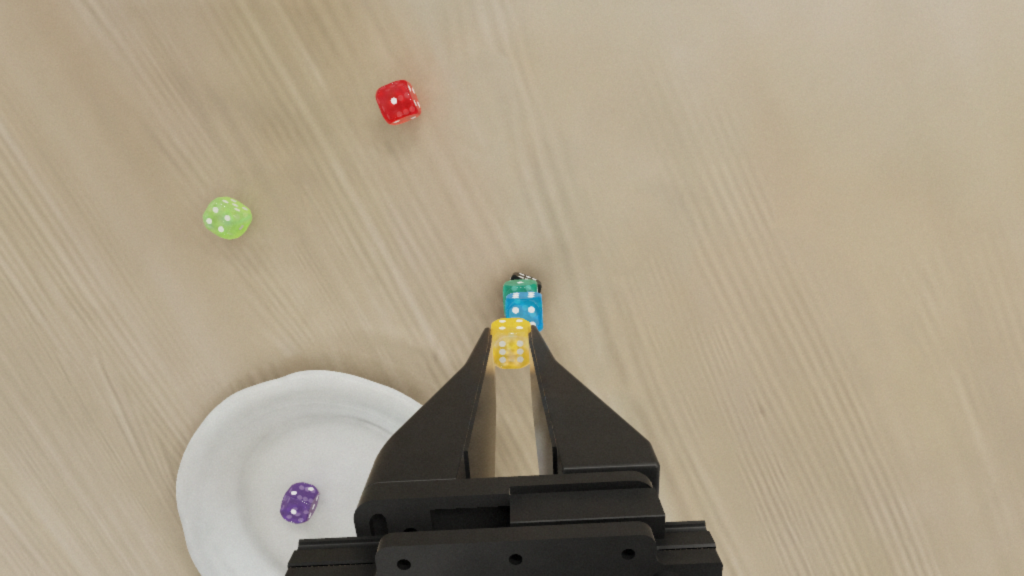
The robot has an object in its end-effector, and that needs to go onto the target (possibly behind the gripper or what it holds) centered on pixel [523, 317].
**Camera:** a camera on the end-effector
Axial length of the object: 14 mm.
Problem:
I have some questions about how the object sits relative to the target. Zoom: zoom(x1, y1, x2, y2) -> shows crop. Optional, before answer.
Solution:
zoom(450, 250, 560, 360)
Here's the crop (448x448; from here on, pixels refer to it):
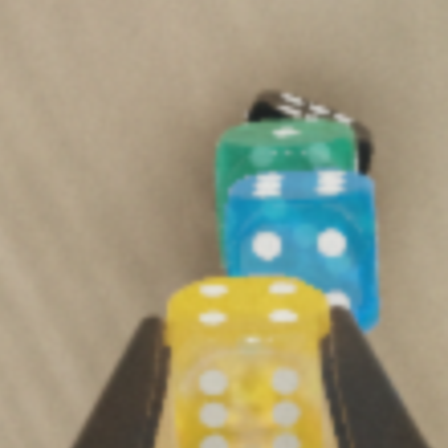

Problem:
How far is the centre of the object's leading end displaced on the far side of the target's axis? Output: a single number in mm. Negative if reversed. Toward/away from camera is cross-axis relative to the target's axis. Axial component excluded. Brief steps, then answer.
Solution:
Leading end at [249, 344], target at [300, 275]
Gap along the axis ≈ 8.0 mm
Pushed straight on, it lands at [254, 317]
Its miss has a component of 49.0 px farther from the camera
Scale that way ≈ 10.36 px/mm
Offset = 49.0 / 10.36 = 4.7 mm
So: 4.7

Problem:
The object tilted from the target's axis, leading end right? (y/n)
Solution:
no

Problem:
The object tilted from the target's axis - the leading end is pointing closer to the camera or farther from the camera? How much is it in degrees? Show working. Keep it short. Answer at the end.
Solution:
If it were straight, the object would be seen about 19° from end-on
It's seen about 24° from end-on
Its tail end leans 24 - 19 = 5° farther from the camera, so its leading end points closer to the camera
So: closer, 5 degrees
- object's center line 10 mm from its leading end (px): [249, 393]
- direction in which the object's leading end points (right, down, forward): [0.00, -0.33, 0.94]
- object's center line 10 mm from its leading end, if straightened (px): [242, 381]
